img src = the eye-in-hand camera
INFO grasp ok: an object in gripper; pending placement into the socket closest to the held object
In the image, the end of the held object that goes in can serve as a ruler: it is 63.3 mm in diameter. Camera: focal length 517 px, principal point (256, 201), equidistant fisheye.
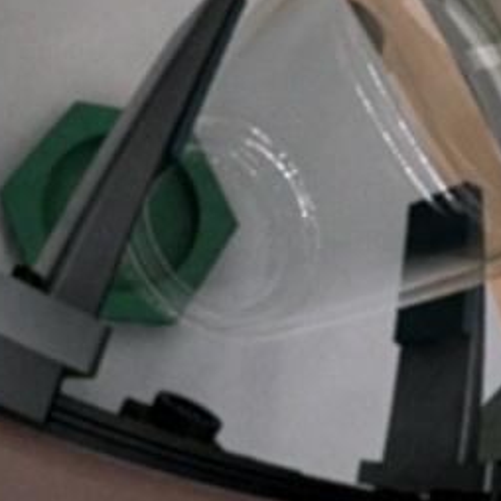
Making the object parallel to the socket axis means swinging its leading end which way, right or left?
right
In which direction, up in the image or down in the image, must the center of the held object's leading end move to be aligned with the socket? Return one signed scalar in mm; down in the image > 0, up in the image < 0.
-16.7
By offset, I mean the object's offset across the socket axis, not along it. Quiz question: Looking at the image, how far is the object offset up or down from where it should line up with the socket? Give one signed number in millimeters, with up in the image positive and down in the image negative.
-16.7 mm
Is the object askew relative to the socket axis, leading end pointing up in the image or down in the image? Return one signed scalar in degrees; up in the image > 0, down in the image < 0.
-8
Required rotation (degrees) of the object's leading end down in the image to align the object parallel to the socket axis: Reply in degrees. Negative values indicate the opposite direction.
-8
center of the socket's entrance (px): (122, 209)
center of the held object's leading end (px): (198, 235)
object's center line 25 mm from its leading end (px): (242, 209)
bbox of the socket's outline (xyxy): [41, 132, 200, 291]
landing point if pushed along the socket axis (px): (167, 255)
